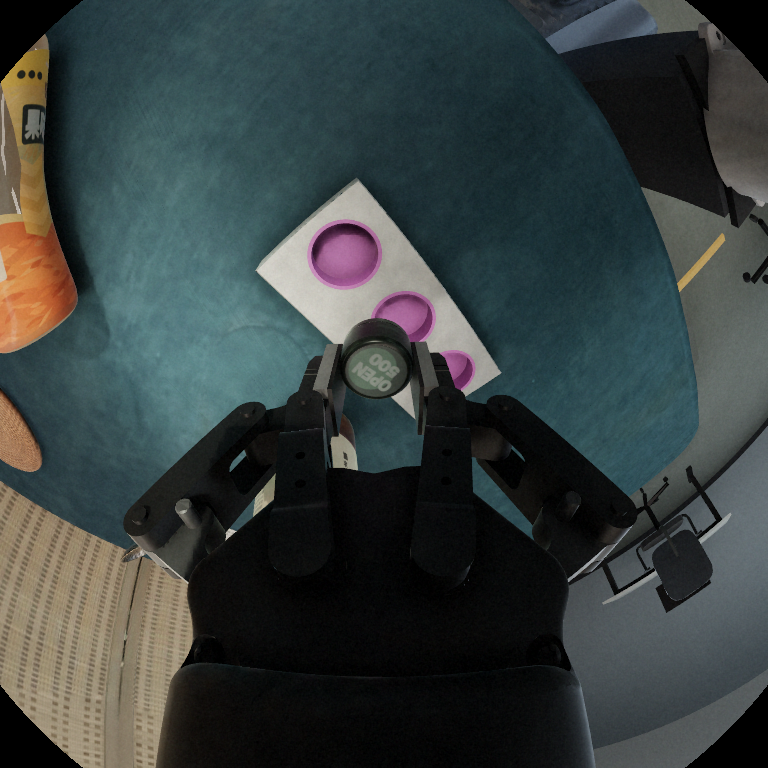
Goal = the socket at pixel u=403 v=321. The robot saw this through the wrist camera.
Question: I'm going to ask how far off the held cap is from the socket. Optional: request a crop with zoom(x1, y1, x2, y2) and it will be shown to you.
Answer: zoom(250, 230, 470, 450)
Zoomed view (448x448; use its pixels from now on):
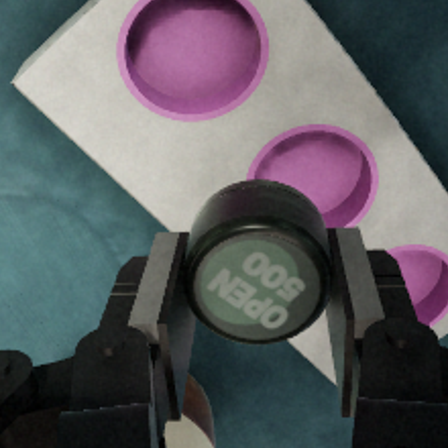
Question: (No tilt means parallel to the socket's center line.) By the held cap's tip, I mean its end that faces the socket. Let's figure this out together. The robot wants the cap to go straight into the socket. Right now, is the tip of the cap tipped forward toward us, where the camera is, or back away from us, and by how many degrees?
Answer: Back away from us, 5 degrees.
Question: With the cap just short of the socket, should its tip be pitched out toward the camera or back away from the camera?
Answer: Out toward the camera
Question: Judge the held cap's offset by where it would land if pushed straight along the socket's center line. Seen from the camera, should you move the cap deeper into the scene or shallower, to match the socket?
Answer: Deeper
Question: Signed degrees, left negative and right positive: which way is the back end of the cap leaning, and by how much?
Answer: -6°
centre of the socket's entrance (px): (312,186)
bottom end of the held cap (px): (258,241)
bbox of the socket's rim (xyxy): [252, 131, 371, 237]
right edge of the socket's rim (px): (370,169)
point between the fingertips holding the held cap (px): (259,282)
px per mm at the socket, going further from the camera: 3.2
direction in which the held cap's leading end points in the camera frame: [-0.01, -0.58, 0.82]
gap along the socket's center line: 36 mm
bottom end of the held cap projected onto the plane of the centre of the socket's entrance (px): (243,168)
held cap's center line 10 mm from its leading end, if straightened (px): (264,267)
